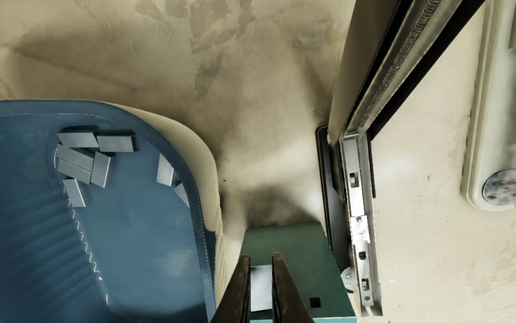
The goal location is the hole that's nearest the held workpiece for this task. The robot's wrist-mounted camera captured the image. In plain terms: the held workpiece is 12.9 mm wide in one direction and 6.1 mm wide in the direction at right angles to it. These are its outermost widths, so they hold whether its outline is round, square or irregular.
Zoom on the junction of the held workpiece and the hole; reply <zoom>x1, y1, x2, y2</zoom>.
<zoom>200, 223, 300, 323</zoom>
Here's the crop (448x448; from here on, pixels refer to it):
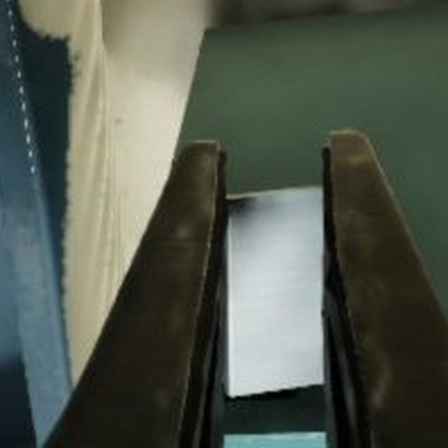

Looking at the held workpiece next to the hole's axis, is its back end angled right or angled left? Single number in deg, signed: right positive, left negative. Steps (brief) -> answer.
Leading end at [278, 363]
20 mm back along its center line: [277, 220]
If it were straight, that would be at [246, 228]
The difference has a component of 32.6 px right
At about 9.14 px/mm, that's 32.6 / 9.14 = 3.6 mm
Its back end leans asin(3.6 / 20) = 10° that way, so its leading end points left
Final answer: 10

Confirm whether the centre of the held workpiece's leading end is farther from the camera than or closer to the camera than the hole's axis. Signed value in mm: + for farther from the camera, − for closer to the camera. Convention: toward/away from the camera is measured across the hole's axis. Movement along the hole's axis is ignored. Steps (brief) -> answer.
Leading end at [278, 363], hole at [241, 368]
Gap along the axis ≈ 3.1 mm
Pushed straight in, it lands at [282, 383]
Its miss has a component of 28.5 px closer to the camera
Scale that way ≈ 8.15 px/mm
Offset = 28.5 / 8.15 = 3.5 mm
Final answer: -3.5

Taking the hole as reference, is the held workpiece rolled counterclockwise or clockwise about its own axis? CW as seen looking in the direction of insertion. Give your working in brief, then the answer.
Across its leading end, its midline runs from [223, 371] to [332, 355]
Matched to the hole, that would run from [223, 358] to [333, 368]
So it's rolled about 14° counterclockwise
Final answer: counterclockwise

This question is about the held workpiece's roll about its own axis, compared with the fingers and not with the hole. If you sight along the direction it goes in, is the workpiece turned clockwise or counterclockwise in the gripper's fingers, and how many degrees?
Counterclockwise, 9 degrees
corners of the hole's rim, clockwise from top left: [189, 341], [301, 335], [298, 398], [179, 403]
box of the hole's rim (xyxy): [179, 335, 301, 403]
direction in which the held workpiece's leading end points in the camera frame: [0.01, 0.97, 0.24]
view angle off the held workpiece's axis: 40°
